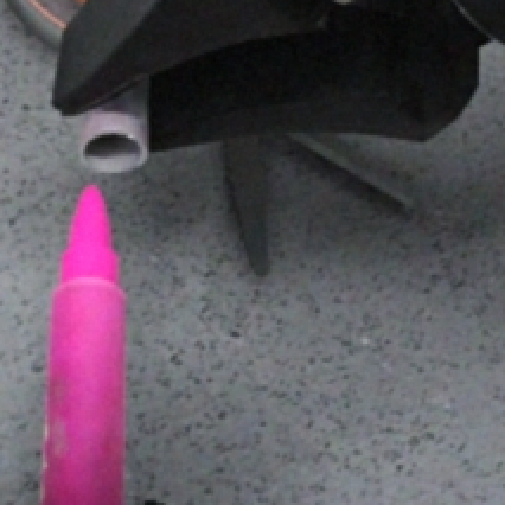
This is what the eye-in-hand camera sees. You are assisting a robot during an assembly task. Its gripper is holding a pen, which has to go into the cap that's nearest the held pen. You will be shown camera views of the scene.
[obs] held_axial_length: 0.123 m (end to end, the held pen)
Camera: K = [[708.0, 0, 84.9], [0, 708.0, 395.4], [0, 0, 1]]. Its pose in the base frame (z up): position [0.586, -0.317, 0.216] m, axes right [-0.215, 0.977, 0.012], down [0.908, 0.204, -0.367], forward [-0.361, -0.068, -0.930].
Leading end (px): [92, 187]
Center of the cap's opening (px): [112, 153]
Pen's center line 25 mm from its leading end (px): [88, 294]
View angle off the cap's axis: 52 degrees
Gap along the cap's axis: 9.5 mm
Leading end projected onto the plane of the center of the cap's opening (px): [93, 150]

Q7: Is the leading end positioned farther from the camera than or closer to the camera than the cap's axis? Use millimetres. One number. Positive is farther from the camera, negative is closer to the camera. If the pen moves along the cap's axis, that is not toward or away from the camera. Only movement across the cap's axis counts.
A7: -0.9

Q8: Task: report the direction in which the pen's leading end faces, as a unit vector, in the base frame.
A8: [-0.98, -0.19, 0.06]

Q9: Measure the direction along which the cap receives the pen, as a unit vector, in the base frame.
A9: [-0.98, -0.19, 0.04]

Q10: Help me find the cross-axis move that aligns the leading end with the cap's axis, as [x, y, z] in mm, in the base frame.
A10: [-0.8, 4.1, -0.8]

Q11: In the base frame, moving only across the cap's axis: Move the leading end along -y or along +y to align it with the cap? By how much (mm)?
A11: 4.1 mm +y
